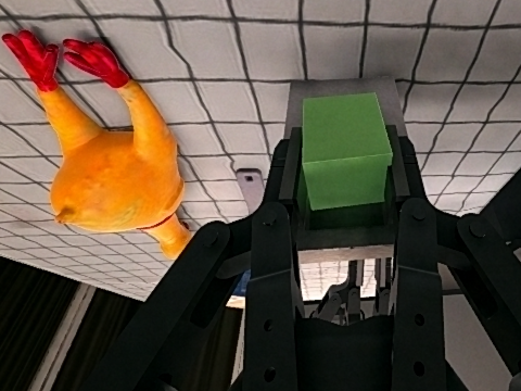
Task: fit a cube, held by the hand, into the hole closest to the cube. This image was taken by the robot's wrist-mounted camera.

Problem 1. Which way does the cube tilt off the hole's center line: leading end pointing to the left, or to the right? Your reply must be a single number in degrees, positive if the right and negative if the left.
-1
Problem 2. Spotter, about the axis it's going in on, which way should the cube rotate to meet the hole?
Clockwise
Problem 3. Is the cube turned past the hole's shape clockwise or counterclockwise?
counterclockwise
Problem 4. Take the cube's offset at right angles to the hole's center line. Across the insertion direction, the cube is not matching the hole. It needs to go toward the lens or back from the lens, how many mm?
Toward the lens, 4 mm.
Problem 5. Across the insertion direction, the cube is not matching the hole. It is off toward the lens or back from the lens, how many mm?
Back from the lens, 4 mm.
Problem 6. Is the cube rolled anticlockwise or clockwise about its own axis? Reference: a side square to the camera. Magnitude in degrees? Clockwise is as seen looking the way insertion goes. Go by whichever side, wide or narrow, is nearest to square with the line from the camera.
4° anticlockwise
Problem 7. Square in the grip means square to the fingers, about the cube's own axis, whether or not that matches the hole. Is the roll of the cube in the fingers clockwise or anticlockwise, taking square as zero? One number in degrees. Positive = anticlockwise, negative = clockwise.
6
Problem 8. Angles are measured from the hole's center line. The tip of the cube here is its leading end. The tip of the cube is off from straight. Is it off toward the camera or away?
toward
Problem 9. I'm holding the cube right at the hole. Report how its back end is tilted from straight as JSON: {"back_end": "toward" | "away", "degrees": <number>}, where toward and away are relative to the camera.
{"back_end": "away", "degrees": 6}
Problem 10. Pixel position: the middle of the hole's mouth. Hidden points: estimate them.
x=344, y=186
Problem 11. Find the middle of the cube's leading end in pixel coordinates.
x=345, y=171
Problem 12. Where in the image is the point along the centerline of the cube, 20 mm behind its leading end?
x=344, y=146
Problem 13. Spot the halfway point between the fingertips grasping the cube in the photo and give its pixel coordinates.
x=344, y=147
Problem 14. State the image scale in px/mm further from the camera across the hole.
1.9
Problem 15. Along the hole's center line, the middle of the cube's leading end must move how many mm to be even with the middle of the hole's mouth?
7 mm
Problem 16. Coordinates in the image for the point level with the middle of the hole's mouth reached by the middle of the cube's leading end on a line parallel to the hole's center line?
x=345, y=177
